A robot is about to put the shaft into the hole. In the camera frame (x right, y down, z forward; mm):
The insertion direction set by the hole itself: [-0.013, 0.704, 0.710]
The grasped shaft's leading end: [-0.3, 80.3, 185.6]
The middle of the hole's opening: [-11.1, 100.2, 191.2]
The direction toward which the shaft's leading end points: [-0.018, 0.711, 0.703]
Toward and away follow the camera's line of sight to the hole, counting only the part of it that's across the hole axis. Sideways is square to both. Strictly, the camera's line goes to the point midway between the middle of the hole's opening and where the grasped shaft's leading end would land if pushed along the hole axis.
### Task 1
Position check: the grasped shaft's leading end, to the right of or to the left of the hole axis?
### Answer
Right

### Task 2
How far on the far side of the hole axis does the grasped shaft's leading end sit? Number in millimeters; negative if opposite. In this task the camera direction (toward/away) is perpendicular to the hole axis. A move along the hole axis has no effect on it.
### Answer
9.7

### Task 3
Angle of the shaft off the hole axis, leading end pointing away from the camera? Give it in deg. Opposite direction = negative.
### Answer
-1
